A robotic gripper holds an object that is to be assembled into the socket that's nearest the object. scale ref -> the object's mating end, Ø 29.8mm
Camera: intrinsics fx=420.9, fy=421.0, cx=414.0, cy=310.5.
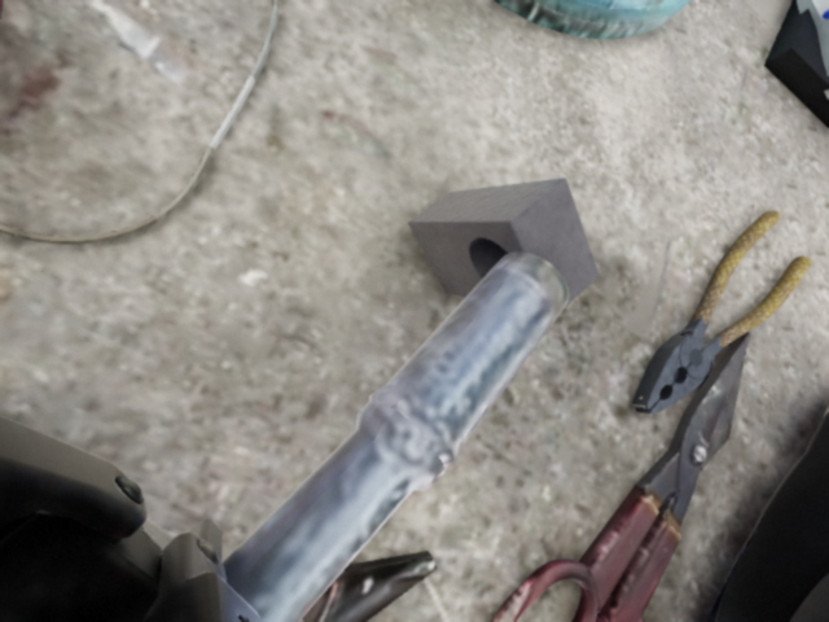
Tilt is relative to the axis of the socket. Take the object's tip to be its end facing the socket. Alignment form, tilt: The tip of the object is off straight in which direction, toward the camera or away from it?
The tip is off straight by 8.8° away from the camera.
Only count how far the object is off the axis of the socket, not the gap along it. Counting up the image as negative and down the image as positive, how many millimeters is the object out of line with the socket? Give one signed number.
+14.1 mm
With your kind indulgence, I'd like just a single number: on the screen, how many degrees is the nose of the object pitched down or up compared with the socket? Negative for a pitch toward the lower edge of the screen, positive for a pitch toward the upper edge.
+7.5°
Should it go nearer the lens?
No
